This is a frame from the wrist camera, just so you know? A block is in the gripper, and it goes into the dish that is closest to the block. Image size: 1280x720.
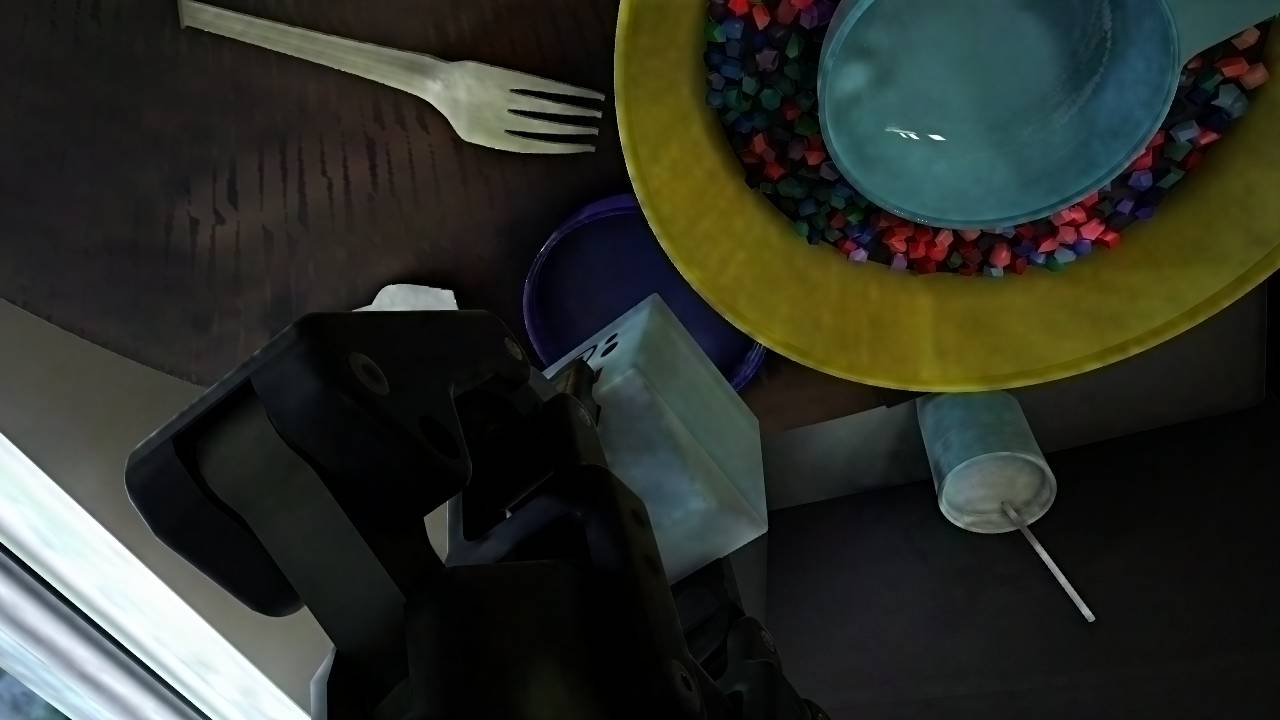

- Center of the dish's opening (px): (644, 322)
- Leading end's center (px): (637, 404)
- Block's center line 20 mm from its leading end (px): (629, 435)
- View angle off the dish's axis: 33°
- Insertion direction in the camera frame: [0.15, -0.57, 0.81]
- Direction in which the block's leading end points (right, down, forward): [0.10, -0.35, 0.93]
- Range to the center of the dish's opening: 28.8 cm
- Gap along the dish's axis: 68.7 mm
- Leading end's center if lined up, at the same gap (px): (610, 444)
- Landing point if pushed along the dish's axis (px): (666, 285)
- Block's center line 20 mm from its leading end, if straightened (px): (625, 451)
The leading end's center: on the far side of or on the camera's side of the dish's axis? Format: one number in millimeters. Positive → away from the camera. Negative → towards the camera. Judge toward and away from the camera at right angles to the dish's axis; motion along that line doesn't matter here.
-17.5
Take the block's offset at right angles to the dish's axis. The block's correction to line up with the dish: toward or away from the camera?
Away
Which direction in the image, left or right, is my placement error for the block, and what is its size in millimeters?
Right, 4.5 mm
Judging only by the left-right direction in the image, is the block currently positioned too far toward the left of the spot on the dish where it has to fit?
No
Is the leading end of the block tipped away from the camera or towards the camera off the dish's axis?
Away
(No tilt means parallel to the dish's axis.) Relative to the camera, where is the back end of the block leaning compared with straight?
Toward the camera
